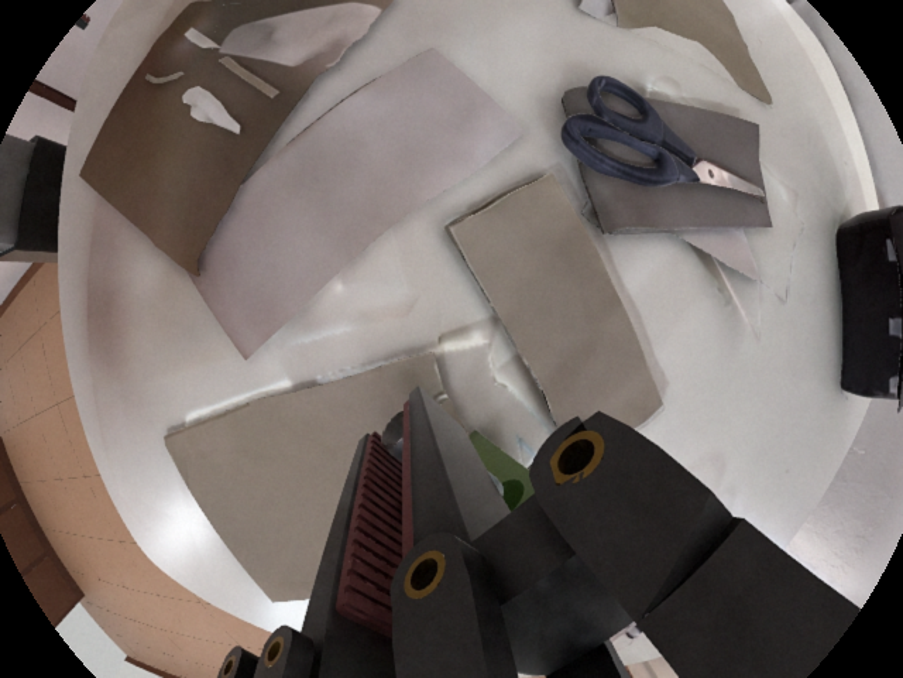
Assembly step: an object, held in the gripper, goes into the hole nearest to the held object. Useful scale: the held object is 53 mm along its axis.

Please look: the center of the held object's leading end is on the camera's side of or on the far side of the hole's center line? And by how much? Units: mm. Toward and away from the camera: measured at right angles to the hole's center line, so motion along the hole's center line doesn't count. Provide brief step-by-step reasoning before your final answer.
Leading end at (489, 496), hole at (500, 500)
Gap along the axis ≈ 2.2 mm
Pushed straight in, it lands at (492, 499)
Its miss has a component of 5.8 px away from the camera
Scale that way ≈ 1.36 px/mm
Offset = 5.8 / 1.36 = 4.3 mm
=> far side, 4.3 mm
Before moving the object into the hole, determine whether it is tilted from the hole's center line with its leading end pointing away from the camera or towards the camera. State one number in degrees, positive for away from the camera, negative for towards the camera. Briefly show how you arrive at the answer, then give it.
If it were straight, the object would be seen about 57° from end-on
It's seen about 43° from end-on
Its back end leans 57 - 43 = 14° towards the camera, so its leading end points away from the camera
=> 14
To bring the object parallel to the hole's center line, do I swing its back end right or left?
right
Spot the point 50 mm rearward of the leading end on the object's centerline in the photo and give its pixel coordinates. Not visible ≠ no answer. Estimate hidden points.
(402, 433)
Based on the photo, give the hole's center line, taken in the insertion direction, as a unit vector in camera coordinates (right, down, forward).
[0.61, 0.78, 0.15]
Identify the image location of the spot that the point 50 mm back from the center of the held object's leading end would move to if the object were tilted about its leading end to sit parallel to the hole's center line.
(409, 407)
